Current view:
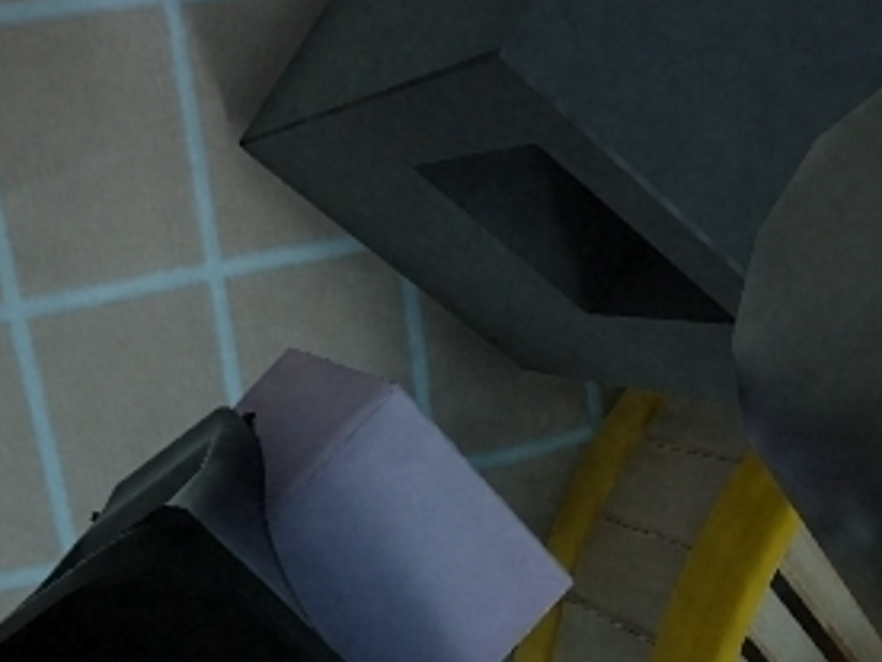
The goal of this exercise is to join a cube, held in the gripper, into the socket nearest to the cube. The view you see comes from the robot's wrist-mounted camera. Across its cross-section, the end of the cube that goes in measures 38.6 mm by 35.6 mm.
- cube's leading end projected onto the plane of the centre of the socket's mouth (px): (580, 219)
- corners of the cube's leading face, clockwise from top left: (287, 343), (403, 376), (582, 578), (443, 511)

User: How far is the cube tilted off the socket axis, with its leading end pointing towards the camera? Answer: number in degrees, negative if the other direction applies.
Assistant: -5

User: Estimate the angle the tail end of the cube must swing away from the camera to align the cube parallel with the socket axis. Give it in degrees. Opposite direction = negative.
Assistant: 5

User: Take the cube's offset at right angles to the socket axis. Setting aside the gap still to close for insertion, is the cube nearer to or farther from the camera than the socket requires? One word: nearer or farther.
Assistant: nearer

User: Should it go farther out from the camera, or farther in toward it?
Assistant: Farther out from the camera, 11.2 mm.
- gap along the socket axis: 36.0 mm
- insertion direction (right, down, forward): [0.55, -0.84, -0.04]
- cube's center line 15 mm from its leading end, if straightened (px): (363, 550)

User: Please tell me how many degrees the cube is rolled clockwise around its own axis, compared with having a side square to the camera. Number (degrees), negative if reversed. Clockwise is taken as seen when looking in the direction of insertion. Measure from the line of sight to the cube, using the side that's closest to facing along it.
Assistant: 26

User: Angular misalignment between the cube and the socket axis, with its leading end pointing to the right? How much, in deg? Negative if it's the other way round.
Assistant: 9
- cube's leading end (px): (426, 454)
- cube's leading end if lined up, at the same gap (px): (420, 460)

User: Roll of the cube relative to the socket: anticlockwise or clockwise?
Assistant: clockwise

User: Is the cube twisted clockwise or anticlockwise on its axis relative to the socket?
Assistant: clockwise
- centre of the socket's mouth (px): (565, 240)
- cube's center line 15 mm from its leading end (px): (348, 539)
